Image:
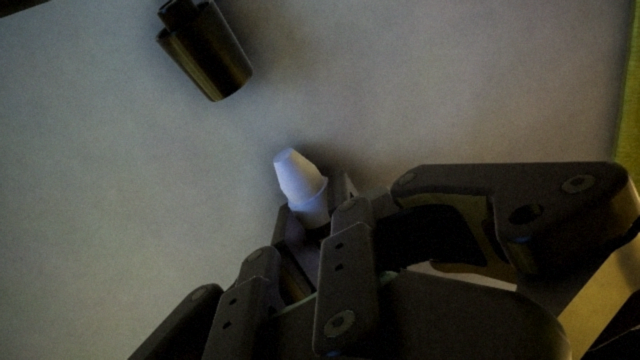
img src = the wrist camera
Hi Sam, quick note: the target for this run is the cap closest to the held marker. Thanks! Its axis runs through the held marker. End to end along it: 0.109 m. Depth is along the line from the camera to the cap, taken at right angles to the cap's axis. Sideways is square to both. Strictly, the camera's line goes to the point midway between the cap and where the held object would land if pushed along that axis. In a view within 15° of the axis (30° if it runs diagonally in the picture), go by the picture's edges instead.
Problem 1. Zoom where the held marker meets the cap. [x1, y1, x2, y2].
[140, 0, 400, 260]
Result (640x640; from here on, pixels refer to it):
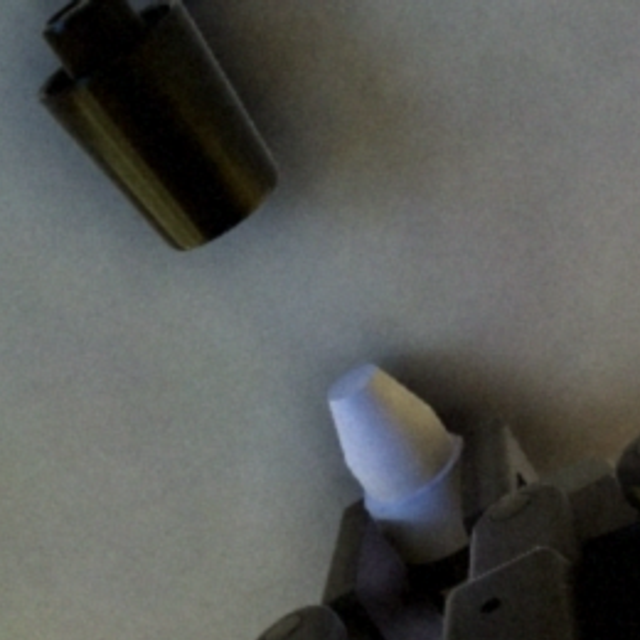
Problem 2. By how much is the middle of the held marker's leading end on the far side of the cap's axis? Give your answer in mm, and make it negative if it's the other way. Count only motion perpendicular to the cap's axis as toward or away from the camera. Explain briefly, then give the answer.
Leading end at (351, 382), cap at (224, 208)
Gap along the axis ≈ 31.2 mm
Pushed straight in, it lands at (219, 202)
Its miss has a component of 7.8 px away from the camera
Scale that way ≈ 2.43 px/mm
Offset = 7.8 / 2.43 = 3.2 mm
Answer: 3.2
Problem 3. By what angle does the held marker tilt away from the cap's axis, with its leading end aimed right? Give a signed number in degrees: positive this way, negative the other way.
2
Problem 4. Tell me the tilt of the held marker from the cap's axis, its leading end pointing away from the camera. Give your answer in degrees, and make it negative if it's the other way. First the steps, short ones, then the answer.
Leading end at (351, 382)
30 mm back along its center line: (458, 536)
If it were straight, that would be at (455, 523)
The difference has a component of 13.2 px towards the camera
At about 3.9 px/mm, that's 13.2 / 3.9 = 3.4 mm
Its rear end leans asin(3.4 / 30) = 7° that way, so its leading end points away from the camera
Answer: 7
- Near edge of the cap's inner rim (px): (235, 223)
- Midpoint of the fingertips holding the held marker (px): (454, 519)
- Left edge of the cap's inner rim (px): (175, 243)
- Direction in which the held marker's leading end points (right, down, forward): [-0.50, -0.75, -0.43]
